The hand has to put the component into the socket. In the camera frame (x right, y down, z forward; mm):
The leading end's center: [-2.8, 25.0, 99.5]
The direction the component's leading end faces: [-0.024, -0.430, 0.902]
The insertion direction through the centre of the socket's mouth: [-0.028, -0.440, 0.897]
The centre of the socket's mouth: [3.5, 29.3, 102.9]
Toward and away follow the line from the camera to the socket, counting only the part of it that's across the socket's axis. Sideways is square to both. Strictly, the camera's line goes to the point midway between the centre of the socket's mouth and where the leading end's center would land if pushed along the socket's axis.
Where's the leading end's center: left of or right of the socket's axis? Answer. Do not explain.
left

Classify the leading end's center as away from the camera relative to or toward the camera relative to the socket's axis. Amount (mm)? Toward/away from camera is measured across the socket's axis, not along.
toward, 5.5 mm

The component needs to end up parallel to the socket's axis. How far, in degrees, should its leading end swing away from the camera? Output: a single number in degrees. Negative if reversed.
-1
